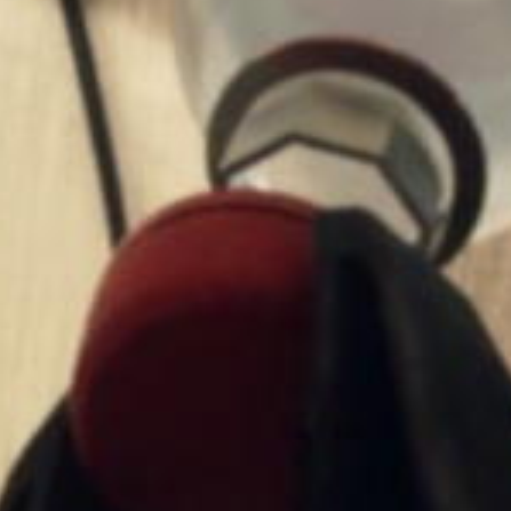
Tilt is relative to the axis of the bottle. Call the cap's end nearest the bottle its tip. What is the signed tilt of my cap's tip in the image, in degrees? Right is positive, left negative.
-6°

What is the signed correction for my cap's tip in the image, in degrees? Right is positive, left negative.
6°

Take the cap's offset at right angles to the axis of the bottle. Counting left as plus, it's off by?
2.4 mm

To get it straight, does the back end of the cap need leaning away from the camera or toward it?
Away from the camera

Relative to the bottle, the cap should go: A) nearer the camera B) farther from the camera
B

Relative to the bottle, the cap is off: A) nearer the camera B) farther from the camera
A
